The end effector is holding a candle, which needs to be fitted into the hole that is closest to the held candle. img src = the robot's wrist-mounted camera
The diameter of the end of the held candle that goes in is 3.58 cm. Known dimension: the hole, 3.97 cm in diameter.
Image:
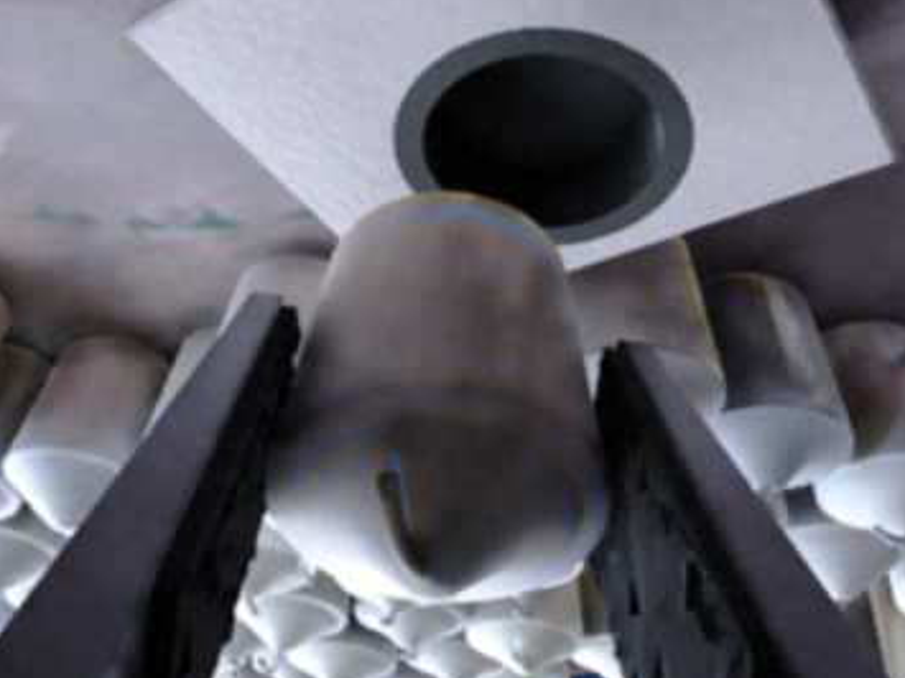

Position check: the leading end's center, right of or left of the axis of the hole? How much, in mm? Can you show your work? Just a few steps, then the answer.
Leading end at x=447, y=276, hole at x=540, y=149
Gap along the axis ≈ 26.6 mm
Pushed straight in, it lands at x=458, y=151
Its miss has a component of 82.0 px left
Scale that way ≈ 5.96 px/mm
Offset = 82.0 / 5.96 = 13.8 mm
Answer: left, 13.8 mm
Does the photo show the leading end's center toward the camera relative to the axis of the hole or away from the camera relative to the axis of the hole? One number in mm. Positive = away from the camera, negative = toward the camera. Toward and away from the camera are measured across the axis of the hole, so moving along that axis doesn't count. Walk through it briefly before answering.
Leading end at x=447, y=276, hole at x=540, y=149
Gap along the axis ≈ 26.6 mm
Pushed straight in, it lands at x=458, y=151
Its miss has a component of 5.2 px away from the camera
Scale that way ≈ 4.31 px/mm
Offset = 5.2 / 4.31 = 1.2 mm
Answer: +1.2
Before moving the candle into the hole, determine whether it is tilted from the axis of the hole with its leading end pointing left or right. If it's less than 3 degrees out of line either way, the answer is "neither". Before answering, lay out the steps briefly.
Leading end at x=447, y=276
30 mm back along its center line: x=437, y=455
If it were straight, that would be at x=430, y=476
The difference has a component of 7.3 px right
At about 8.43 px/mm, that's 7.3 / 8.43 = 0.9 mm
Its rear end leans asin(0.9 / 30) = 2° that way, so its leading end points left
Answer: neither
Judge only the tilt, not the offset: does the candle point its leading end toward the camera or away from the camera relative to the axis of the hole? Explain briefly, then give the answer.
If it were straight, the candle would be seen about 52° from end-on
It's seen about 43° from end-on
Its rear end leans 52 - 43 = 9° toward the camera, so its leading end points away from the camera
Answer: away
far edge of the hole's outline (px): x=534, y=228
